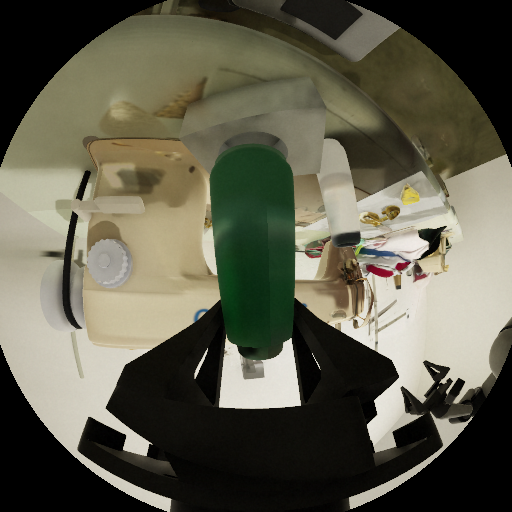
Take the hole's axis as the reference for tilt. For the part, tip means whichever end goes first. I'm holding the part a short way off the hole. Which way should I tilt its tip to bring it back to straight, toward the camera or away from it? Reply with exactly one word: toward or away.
away
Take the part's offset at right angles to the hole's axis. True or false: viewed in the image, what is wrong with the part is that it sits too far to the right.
False
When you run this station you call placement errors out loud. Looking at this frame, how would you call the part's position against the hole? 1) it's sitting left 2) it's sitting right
1
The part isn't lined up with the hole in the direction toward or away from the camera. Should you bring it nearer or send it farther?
Farther
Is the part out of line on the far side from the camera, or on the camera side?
On the camera side, 16 mm.
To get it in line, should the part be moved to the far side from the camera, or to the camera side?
To the far side from the camera, 16 mm.
